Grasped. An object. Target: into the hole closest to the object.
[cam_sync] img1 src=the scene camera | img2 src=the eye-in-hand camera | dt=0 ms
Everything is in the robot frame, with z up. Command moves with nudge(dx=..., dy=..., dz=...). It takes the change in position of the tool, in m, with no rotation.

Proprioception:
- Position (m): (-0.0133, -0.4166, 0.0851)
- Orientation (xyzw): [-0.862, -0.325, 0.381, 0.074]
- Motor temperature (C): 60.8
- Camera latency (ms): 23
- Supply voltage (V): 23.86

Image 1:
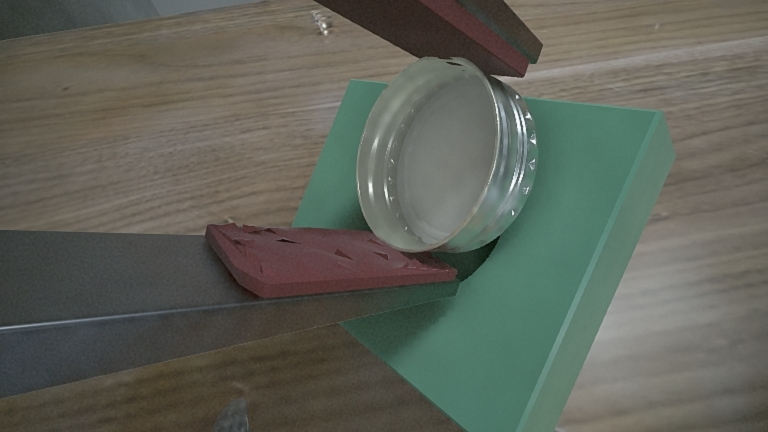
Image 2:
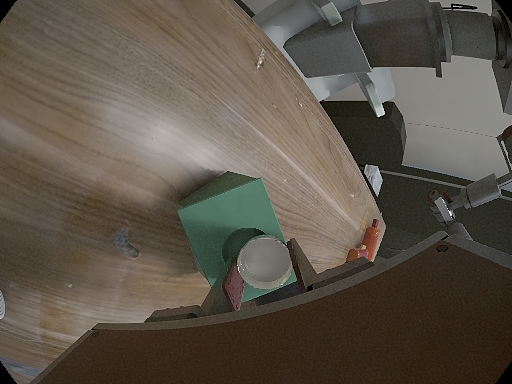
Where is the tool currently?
(-0.0133, -0.4166, 0.0851)
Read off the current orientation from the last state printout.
[-0.862, -0.325, 0.381, 0.074]
